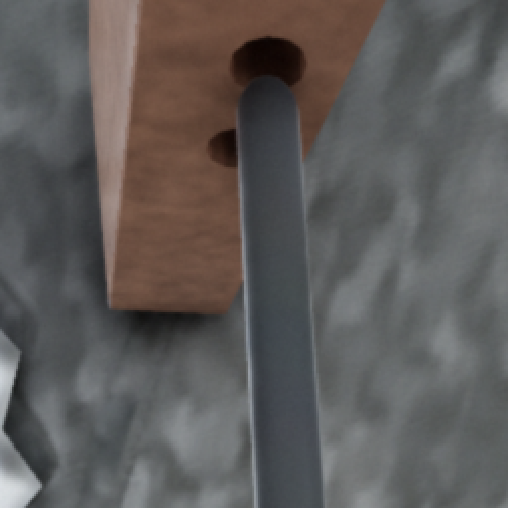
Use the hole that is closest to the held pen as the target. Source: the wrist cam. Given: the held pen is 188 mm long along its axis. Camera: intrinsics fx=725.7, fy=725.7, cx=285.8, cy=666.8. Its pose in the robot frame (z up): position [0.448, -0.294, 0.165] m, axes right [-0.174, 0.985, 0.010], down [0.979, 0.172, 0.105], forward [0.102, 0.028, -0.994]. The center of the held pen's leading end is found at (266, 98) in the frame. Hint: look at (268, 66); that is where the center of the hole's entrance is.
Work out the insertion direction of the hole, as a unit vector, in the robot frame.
[-0.97, -0.23, 0.00]

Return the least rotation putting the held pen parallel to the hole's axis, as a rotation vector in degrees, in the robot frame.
[-4, 16, 0]

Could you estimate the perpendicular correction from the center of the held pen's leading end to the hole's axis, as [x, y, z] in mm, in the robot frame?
[-0.1, 0.3, 2.9]

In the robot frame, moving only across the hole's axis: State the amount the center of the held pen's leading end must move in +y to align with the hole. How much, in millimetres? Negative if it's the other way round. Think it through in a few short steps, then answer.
Move right ≈ 0.4 mm, along [-0.23, 0.97, 0.02]
Move away from the camera ≈ -2.9 mm, along [-0.01, 0.02, -1.00]
y: 0.4 × 0.97 + -2.9 × 0.02 = 0.3 mm
Final answer: 0.3

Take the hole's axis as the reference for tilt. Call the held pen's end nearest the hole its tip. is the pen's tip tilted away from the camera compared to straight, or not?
yes

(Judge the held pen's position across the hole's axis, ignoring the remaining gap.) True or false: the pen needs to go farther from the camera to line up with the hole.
False

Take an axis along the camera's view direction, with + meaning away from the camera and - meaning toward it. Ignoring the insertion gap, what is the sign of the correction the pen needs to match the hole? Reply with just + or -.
-

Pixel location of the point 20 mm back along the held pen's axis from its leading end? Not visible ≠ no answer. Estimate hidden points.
(275, 245)

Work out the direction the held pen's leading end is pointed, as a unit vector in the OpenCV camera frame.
[-0.05, -0.98, 0.18]

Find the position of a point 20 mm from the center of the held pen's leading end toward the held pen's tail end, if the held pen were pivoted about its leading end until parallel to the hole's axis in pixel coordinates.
(276, 273)

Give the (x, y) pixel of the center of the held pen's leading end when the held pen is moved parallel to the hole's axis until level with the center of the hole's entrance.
(265, 84)
